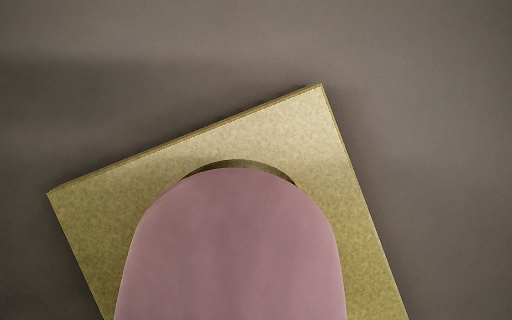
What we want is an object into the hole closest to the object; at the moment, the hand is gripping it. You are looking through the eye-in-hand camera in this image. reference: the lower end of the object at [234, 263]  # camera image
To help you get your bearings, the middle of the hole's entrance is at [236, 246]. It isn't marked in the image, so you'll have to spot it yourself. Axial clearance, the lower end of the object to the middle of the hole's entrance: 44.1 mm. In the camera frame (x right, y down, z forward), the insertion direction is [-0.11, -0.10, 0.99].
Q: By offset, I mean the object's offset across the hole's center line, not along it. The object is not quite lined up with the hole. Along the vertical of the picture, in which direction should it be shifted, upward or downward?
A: Downward
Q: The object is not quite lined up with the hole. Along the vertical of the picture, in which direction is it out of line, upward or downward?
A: Upward
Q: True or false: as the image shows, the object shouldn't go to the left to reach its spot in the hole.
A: True
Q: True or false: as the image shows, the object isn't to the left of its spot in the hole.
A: False
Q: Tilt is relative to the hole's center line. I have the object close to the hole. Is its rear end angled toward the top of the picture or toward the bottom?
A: Bottom
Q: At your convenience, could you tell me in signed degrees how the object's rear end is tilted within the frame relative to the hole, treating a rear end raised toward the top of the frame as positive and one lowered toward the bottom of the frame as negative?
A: -13°
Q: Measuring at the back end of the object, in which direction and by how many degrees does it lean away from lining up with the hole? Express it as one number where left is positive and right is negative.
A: +6°
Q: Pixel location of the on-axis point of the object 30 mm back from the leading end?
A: [232, 307]
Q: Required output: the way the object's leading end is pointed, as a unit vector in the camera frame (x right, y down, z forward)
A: [-0.01, -0.32, 0.95]
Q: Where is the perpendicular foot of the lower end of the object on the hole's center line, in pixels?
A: [245, 274]
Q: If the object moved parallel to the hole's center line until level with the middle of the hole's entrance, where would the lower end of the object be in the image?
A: [227, 236]
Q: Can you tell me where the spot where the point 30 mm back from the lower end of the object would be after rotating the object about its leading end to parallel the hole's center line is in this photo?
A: [240, 289]
